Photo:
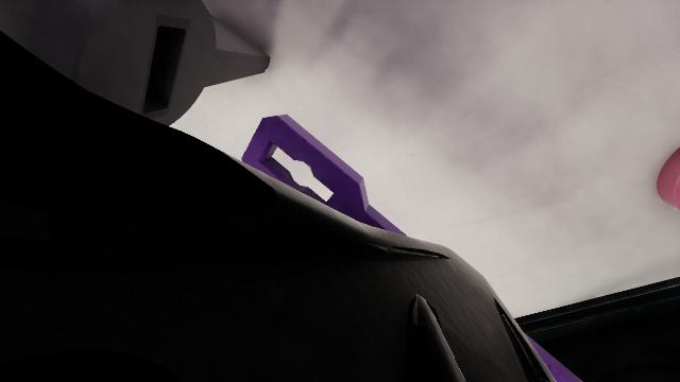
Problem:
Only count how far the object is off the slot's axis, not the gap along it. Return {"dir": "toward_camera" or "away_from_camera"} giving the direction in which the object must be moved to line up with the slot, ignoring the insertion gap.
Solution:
{"dir": "toward_camera"}
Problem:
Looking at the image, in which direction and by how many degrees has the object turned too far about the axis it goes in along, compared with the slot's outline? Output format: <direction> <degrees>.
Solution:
clockwise 2
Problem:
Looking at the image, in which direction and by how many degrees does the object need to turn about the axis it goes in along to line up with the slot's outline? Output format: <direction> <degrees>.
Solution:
counterclockwise 2
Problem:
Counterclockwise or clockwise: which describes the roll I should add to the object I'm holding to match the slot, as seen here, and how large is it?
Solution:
Counterclockwise, 2°.
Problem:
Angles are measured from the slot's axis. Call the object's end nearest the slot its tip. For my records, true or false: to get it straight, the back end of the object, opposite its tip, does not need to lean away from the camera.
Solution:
False
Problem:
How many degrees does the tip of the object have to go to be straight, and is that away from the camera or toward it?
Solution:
9°, toward the camera
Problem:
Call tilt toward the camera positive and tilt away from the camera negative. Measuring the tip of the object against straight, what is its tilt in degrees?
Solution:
-9°
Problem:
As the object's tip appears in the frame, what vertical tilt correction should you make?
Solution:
Tip tilted down
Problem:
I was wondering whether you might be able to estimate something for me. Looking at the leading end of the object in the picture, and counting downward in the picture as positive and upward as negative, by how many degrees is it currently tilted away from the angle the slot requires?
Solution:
-6°
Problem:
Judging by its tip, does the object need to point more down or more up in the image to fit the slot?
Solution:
down
